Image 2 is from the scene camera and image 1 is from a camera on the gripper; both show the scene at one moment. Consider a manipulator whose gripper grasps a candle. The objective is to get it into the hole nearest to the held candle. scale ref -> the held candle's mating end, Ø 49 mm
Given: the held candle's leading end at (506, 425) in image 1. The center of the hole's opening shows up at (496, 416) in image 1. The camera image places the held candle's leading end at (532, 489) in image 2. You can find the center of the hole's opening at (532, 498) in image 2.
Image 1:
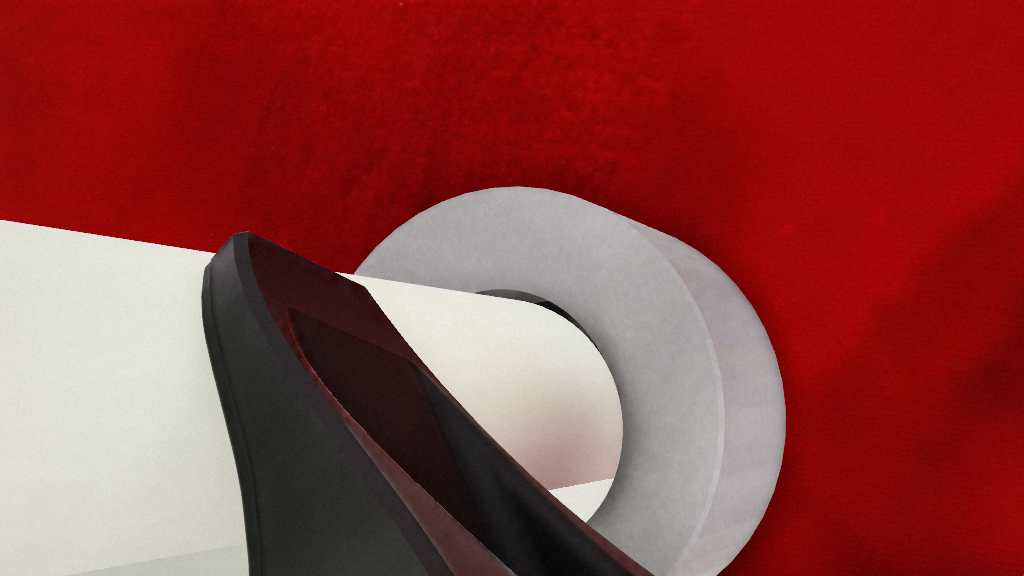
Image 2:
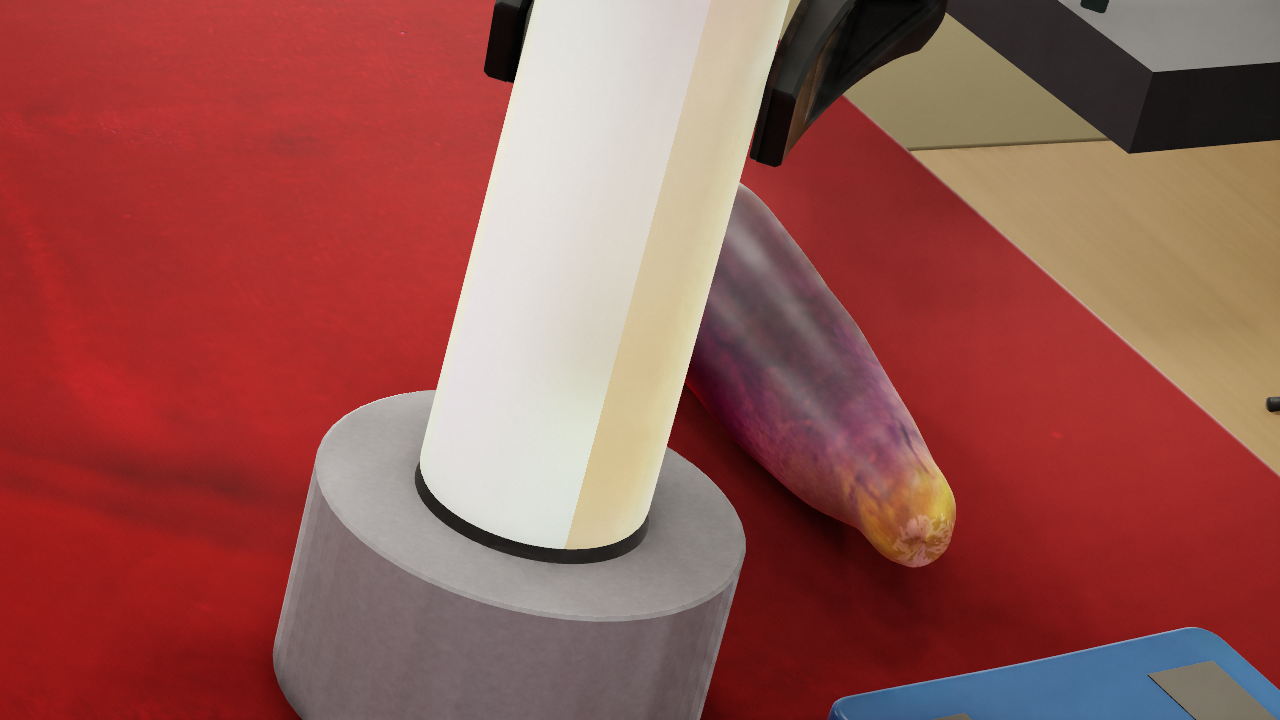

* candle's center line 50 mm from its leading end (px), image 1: (362, 434)
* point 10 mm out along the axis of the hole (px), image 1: (472, 416)
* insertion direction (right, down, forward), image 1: [0.44, 0.09, 0.89]
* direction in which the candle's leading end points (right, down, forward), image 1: [0.44, 0.08, 0.89]
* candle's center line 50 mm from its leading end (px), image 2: (587, 278)
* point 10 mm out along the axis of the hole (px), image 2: (542, 457)
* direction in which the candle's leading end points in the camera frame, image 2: [-0.23, 0.87, 0.44]
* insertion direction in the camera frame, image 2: [-0.22, 0.86, 0.45]
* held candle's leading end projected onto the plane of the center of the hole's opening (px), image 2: (532, 491)
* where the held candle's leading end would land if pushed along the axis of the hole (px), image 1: (507, 425)
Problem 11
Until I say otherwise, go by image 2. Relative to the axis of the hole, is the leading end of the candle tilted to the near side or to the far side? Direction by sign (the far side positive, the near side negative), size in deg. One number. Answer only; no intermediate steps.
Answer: -1
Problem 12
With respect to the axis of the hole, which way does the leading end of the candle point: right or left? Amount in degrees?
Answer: left, 1°
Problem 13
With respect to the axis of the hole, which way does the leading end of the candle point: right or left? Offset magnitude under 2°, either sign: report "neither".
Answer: neither
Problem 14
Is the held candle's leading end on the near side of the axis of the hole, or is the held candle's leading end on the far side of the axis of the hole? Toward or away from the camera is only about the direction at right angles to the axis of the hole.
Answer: far side
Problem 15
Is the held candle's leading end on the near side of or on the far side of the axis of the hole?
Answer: far side
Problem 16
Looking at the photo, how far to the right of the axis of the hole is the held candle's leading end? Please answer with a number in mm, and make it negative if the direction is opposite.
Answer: -0.4
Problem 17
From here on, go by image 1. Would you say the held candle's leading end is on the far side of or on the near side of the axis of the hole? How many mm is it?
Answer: near side, 2.4 mm
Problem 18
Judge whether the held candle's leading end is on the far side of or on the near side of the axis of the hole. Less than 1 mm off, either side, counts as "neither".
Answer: near side
